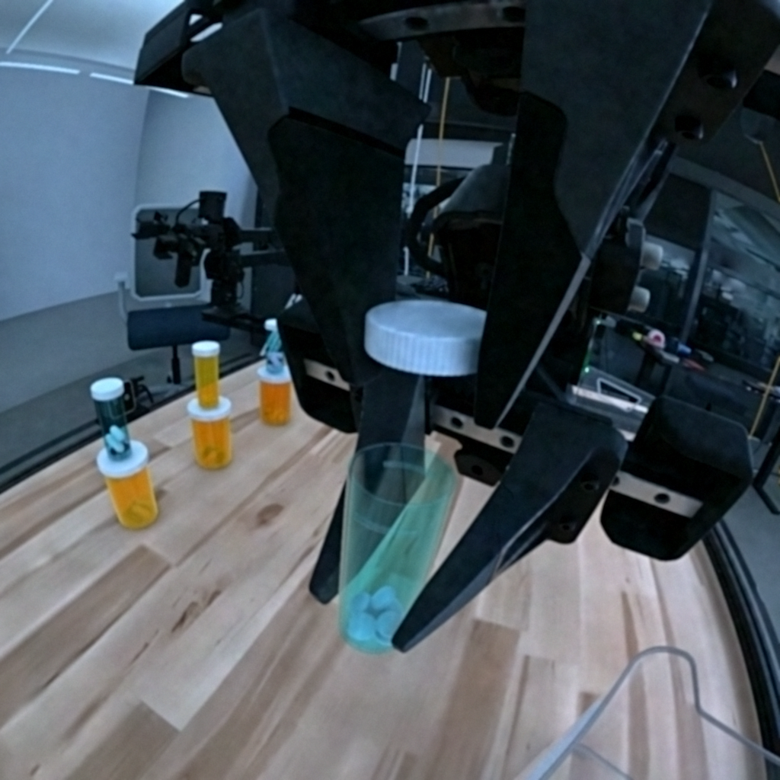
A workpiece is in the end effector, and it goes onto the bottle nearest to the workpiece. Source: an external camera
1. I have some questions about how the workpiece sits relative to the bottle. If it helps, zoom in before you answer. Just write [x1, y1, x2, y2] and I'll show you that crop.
[230, 210, 550, 530]
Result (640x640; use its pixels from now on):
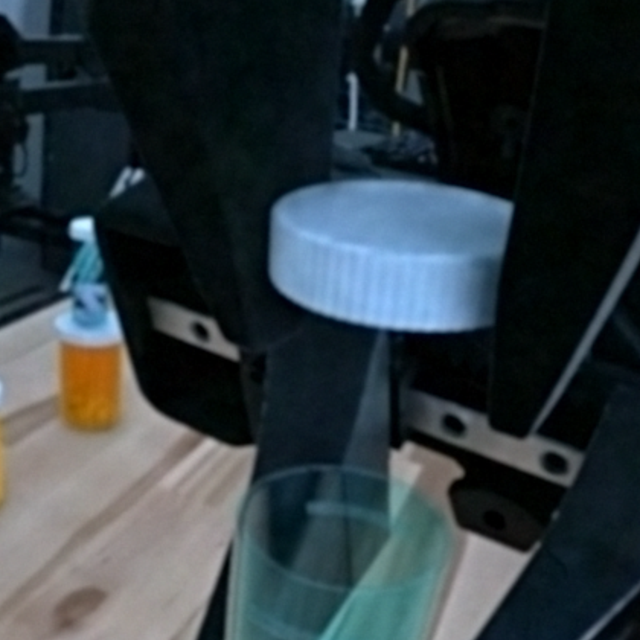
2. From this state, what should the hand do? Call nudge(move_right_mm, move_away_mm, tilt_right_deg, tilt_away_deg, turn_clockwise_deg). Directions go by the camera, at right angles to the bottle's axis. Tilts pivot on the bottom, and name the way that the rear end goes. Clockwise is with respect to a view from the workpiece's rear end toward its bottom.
nudge(-1.3, -6.5, 5, 4, 0)
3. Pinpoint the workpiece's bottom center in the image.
[404, 276]
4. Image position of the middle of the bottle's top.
[345, 520]
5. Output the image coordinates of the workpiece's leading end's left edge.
[272, 264]
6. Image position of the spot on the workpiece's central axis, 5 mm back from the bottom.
[409, 227]
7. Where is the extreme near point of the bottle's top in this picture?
[331, 589]
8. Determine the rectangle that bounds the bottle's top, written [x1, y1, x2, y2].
[235, 463, 454, 592]
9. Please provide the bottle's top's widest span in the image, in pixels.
222 px
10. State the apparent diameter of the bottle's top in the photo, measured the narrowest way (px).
126 px
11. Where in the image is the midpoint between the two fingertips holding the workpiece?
[376, 384]
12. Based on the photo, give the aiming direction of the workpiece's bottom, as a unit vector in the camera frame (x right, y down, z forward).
[-0.04, 0.89, 0.45]
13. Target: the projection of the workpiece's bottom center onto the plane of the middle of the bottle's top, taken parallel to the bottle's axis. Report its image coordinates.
[364, 489]
